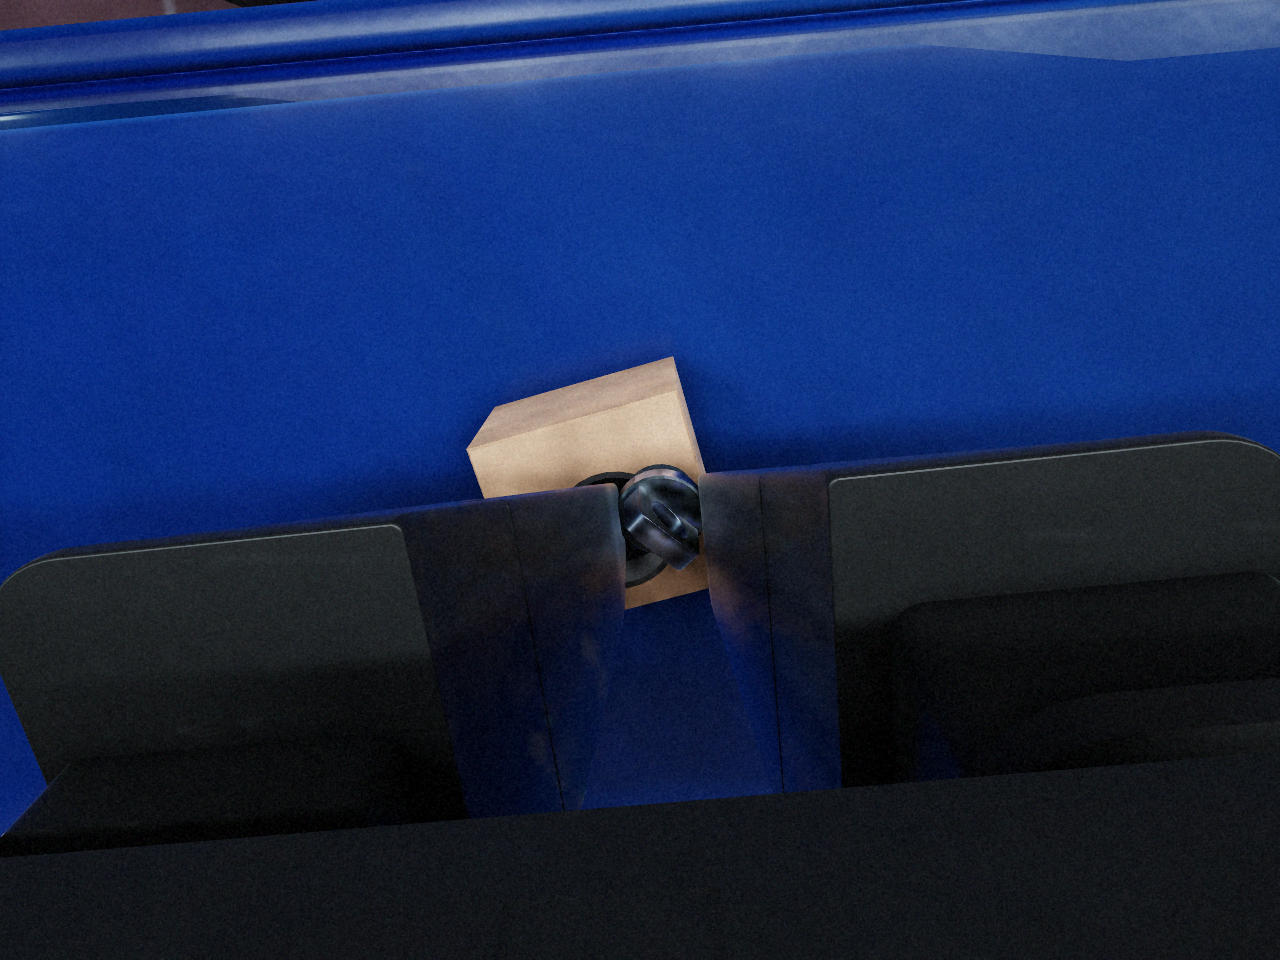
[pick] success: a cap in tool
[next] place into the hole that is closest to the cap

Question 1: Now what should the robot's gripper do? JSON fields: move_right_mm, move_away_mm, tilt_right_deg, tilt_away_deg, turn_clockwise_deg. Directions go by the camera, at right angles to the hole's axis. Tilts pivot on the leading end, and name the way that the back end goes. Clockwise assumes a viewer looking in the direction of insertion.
{"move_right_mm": -6.2, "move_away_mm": 6.8, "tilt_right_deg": -1, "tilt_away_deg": -10, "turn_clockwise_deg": 0}
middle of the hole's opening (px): (616, 531)
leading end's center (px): (660, 494)
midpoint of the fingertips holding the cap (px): (669, 504)
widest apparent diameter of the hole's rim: 113 px
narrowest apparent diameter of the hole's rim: 104 px
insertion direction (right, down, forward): [0.01, -0.32, 0.95]
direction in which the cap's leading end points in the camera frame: [0.00, -0.47, 0.88]
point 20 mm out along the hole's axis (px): (611, 589)
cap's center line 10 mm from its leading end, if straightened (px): (661, 519)
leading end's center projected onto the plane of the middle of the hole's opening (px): (660, 489)
